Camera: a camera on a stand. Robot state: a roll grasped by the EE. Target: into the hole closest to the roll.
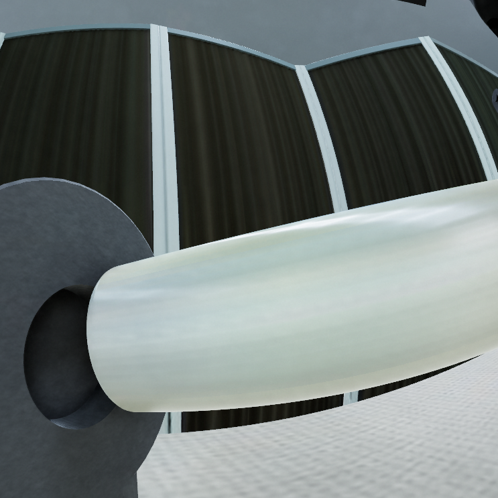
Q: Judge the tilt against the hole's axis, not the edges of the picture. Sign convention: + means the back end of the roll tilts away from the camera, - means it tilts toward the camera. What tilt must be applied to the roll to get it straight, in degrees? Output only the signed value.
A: -7
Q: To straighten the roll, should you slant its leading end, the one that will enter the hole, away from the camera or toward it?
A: away
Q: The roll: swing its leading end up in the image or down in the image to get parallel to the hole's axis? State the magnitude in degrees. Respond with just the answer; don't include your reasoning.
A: Up, 8 degrees
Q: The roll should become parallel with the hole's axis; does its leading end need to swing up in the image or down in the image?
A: Up
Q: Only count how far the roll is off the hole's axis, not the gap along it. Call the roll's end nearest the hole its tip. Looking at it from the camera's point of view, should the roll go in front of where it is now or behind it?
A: front
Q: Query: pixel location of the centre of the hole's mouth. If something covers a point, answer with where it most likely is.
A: [85, 357]
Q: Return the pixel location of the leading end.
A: [129, 338]
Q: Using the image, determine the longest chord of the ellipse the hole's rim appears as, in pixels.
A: 145 px
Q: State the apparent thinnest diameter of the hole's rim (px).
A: 107 px
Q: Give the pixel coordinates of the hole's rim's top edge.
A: [91, 286]
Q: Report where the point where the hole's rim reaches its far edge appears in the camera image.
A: [130, 359]
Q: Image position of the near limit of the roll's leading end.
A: [82, 331]
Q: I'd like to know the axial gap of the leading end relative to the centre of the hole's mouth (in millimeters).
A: 9.1 mm
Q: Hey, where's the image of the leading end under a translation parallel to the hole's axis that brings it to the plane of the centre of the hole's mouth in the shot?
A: [103, 337]
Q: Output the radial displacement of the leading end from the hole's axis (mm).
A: 8.5 mm
